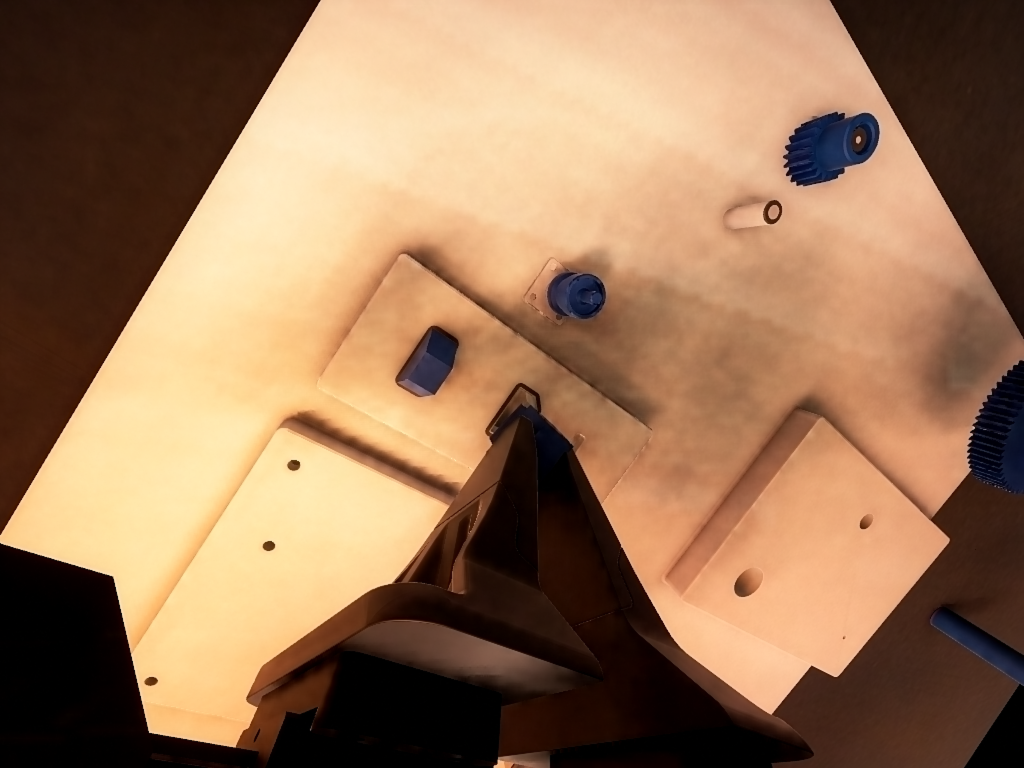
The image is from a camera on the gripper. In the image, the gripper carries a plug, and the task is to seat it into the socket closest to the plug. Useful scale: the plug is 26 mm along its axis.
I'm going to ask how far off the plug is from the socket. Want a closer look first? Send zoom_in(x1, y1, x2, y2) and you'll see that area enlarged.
zoom_in(450, 350, 580, 480)
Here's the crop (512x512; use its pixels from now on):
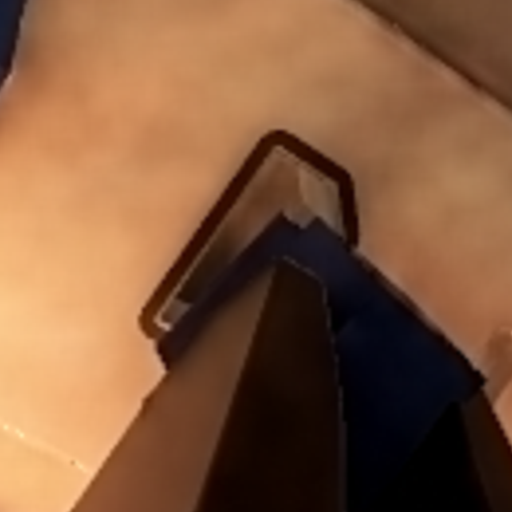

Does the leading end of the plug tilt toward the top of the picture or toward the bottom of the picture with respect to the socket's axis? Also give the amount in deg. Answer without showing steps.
0°

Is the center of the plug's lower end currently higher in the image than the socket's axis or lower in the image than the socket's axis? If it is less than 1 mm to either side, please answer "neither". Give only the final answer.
Lower

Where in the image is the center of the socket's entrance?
(262, 262)

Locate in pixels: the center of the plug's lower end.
(248, 305)

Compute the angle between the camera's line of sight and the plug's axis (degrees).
27°

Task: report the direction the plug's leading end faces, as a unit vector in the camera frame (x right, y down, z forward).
[-0.25, -0.27, 0.93]

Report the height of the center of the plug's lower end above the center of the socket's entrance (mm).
4 mm

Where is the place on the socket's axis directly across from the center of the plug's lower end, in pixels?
(273, 276)

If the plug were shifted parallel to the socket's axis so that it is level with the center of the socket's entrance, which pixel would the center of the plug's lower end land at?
(237, 290)

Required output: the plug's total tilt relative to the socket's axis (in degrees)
1°

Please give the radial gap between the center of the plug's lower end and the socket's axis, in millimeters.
3 mm
